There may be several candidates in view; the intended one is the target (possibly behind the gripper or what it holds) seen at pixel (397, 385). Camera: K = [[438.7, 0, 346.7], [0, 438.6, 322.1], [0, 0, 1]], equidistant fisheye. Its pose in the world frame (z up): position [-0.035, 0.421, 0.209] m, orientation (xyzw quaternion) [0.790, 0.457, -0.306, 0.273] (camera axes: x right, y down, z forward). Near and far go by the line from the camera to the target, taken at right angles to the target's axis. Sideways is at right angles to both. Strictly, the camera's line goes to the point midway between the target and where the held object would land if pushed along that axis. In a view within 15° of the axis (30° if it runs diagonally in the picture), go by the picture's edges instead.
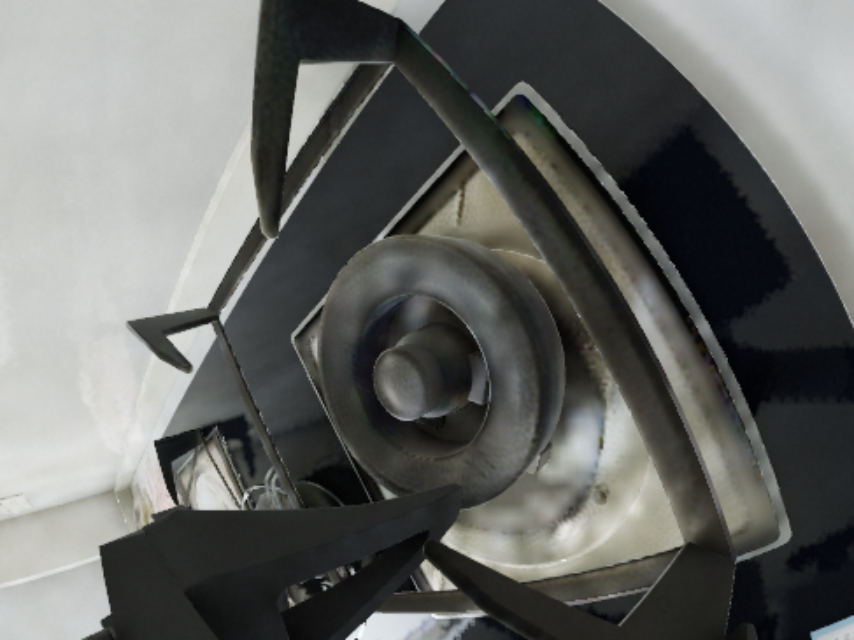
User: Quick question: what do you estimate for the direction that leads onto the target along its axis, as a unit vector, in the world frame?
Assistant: [0.00, 0.00, -1.00]

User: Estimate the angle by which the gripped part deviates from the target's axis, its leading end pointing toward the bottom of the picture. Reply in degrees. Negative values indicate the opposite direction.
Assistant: -1

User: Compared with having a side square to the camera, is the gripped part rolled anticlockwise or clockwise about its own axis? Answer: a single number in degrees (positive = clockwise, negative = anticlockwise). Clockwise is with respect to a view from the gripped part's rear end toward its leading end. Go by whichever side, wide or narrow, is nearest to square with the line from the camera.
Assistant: -7

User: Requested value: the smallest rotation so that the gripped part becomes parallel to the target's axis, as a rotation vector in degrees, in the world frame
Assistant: [0, -1, 0]

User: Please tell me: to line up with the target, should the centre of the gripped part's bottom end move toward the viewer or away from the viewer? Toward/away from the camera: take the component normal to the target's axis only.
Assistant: Toward

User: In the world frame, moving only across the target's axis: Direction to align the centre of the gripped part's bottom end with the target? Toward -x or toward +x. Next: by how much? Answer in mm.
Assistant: +x, 0.7 mm

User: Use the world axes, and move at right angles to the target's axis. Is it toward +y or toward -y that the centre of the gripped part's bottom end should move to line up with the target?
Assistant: +y

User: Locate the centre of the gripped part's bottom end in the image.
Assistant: (371, 396)

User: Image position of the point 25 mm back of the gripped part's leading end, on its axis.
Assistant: (327, 414)

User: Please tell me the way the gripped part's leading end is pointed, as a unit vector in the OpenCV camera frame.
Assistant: [0.73, -0.17, 0.67]

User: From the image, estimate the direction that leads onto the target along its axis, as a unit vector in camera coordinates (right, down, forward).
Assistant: [0.73, -0.15, 0.66]

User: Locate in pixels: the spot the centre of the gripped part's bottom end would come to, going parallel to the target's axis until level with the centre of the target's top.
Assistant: (381, 392)

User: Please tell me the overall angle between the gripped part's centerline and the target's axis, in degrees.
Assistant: 1 degree
